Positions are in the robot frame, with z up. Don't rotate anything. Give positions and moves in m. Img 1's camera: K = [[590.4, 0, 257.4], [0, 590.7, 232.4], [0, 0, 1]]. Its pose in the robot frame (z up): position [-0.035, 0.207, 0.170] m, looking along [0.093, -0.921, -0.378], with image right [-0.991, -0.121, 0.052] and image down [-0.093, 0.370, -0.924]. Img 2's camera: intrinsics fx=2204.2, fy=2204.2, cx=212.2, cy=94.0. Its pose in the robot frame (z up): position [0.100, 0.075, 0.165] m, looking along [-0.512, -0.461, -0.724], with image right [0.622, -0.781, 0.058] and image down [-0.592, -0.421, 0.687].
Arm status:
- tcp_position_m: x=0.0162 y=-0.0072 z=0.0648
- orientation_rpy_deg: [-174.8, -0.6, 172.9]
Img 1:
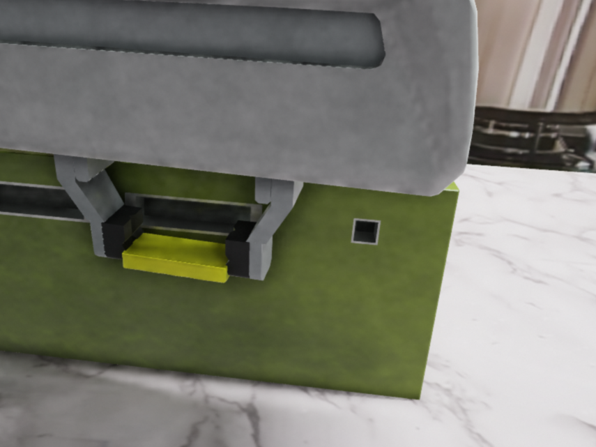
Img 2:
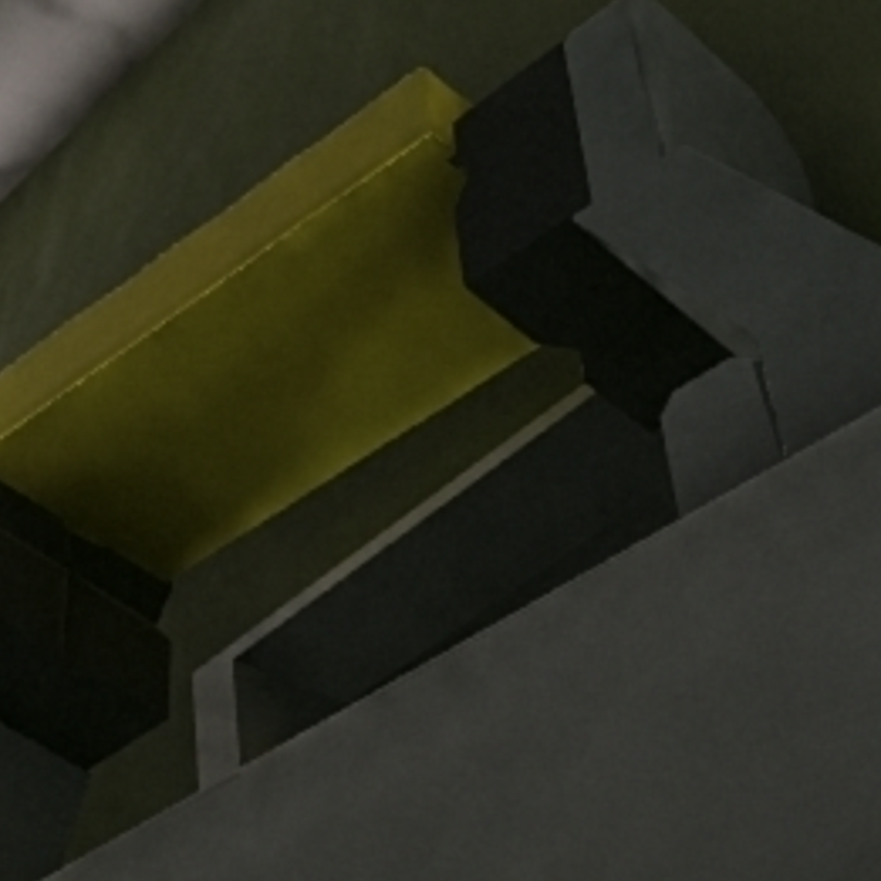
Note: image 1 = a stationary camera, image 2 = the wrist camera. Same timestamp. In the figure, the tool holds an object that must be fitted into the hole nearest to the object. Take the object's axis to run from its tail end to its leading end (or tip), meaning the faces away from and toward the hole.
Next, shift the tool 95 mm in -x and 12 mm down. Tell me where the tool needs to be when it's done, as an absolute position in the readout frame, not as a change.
x=-0.0788 y=-0.0072 z=0.0528
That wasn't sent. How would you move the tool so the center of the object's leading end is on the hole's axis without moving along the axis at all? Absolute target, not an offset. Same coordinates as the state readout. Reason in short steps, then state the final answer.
Now at x=0.0162 y=-0.0072 z=0.0648
Move by x=0.0004 y=0.0000 z=0.0114
x: 0.0162 + 0.0004 = 0.0166
y: -0.0072 + 0.0000 = -0.0072
z: 0.0648 + 0.0114 = 0.0762
Final answer: x=0.0166 y=-0.0072 z=0.0762
